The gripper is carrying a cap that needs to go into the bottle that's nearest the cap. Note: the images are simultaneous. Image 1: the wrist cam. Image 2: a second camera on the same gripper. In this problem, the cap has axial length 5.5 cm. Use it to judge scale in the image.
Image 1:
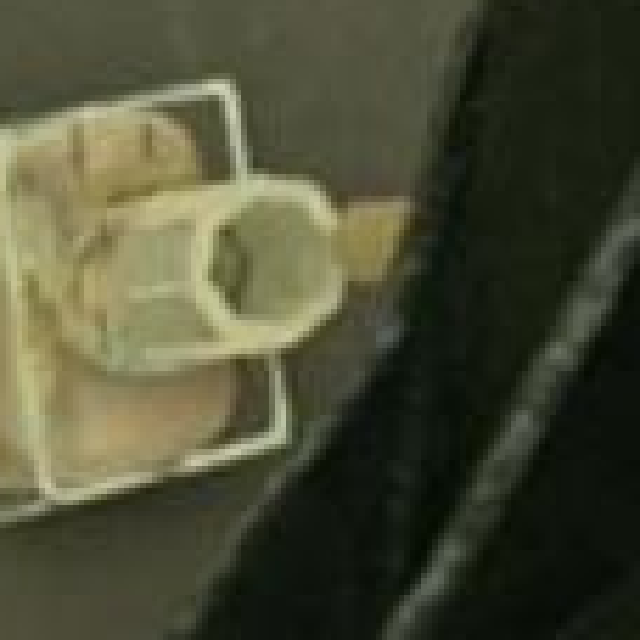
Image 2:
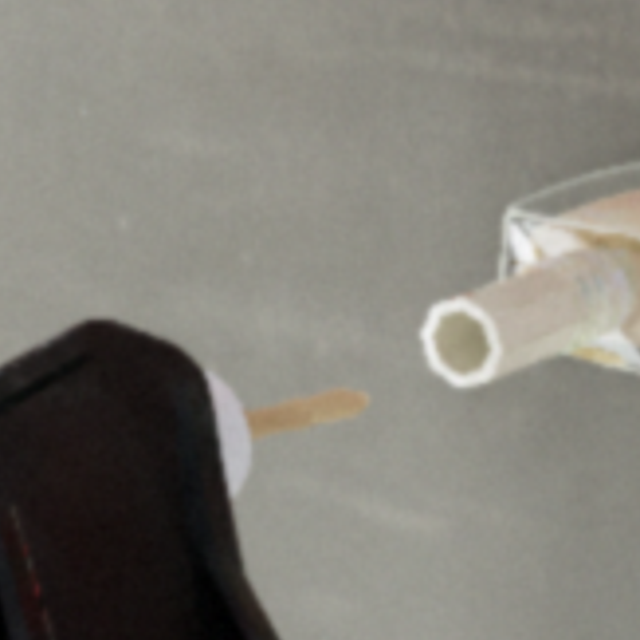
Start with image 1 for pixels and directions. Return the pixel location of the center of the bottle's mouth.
[269, 261]
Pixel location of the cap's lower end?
[340, 247]
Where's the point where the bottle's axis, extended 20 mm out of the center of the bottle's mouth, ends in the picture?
[381, 238]
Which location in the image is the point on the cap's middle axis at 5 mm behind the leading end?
[378, 239]
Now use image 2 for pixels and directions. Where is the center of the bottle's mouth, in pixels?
[461, 343]
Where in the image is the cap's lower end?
[361, 398]
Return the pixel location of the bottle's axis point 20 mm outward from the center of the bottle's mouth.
[353, 386]
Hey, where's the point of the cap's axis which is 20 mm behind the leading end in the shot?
[243, 427]
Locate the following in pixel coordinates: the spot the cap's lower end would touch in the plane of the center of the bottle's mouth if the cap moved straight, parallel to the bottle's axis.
[459, 358]
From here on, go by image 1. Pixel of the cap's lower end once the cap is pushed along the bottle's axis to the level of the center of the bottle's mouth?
[239, 267]
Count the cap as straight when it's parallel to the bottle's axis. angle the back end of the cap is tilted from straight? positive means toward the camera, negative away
-7°
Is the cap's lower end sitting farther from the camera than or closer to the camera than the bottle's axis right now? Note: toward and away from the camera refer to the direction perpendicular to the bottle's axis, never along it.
closer
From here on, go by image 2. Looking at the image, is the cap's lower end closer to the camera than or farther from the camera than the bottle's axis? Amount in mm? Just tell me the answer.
farther, 1.1 mm
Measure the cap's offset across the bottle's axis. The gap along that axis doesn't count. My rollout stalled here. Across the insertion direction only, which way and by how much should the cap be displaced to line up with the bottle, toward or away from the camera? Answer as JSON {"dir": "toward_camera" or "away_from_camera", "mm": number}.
{"dir": "toward_camera", "mm": 1.1}
